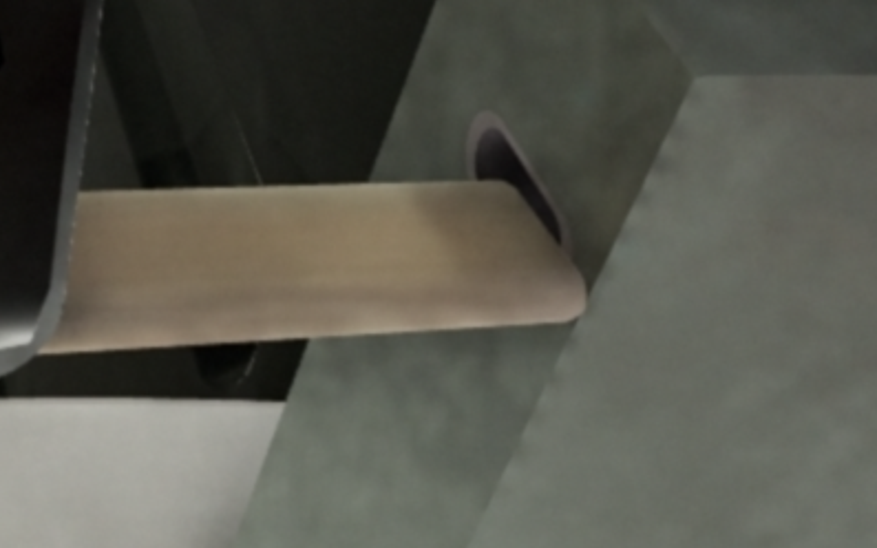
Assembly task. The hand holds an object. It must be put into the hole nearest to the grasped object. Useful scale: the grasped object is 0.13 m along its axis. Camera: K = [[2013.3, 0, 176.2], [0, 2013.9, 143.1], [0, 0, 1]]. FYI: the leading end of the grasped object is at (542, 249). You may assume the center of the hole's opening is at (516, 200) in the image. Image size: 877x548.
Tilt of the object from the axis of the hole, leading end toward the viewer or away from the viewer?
Away

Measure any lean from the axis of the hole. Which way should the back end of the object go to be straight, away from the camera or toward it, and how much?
Away from the camera, 8.5 degrees.

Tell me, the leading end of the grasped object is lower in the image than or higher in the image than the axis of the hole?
Lower

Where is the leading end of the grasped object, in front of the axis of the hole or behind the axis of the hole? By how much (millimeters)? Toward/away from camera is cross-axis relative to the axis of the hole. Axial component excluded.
5.4 mm in front

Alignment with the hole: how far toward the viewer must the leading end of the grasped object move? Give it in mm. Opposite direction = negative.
-5.4

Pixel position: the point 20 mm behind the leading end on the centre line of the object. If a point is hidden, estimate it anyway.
(327, 257)

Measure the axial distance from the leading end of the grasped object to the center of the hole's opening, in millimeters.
1.1

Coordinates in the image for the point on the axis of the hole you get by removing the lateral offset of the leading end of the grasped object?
(503, 201)

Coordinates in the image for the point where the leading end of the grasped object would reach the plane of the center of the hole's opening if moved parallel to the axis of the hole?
(554, 248)
